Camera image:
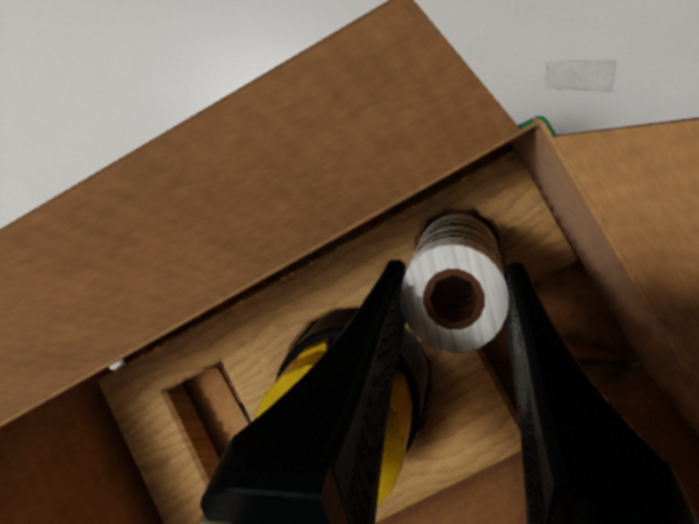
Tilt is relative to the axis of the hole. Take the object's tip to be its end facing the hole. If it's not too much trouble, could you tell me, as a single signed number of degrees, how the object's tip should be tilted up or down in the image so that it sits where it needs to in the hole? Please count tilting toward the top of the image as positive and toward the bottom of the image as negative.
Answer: -3°
